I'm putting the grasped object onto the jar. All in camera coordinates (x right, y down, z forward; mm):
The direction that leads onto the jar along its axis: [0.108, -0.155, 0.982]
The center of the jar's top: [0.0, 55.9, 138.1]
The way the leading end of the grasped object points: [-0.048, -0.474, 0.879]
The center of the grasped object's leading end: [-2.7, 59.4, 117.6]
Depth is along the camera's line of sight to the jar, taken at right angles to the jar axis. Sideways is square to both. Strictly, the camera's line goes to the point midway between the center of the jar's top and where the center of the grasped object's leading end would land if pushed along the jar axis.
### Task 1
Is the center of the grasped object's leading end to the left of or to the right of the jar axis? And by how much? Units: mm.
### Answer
0.4 mm left
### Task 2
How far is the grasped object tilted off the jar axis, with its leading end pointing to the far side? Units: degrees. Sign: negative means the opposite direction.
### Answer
-18
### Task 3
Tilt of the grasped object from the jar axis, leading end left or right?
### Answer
left
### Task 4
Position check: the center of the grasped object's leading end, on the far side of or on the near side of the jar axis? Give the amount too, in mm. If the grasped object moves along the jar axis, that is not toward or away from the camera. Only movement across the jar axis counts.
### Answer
0.3 mm to the far side
